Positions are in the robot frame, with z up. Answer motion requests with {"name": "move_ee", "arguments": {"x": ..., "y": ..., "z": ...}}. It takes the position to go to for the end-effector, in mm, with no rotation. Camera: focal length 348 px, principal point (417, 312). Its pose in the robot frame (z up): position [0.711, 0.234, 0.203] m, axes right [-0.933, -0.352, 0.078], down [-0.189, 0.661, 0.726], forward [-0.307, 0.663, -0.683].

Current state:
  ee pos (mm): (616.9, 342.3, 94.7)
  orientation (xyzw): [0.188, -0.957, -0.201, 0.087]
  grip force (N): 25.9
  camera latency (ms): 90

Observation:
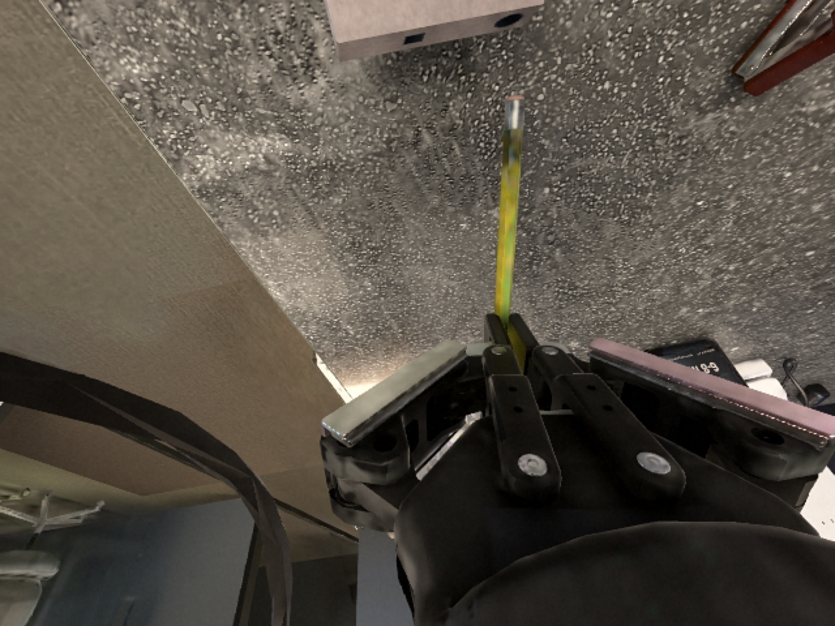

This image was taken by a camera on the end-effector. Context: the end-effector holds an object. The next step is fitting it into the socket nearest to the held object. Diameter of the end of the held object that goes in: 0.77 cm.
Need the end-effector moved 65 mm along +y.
{"name": "move_ee", "arguments": {"x": 616.9, "y": 407.3, "z": 94.7}}
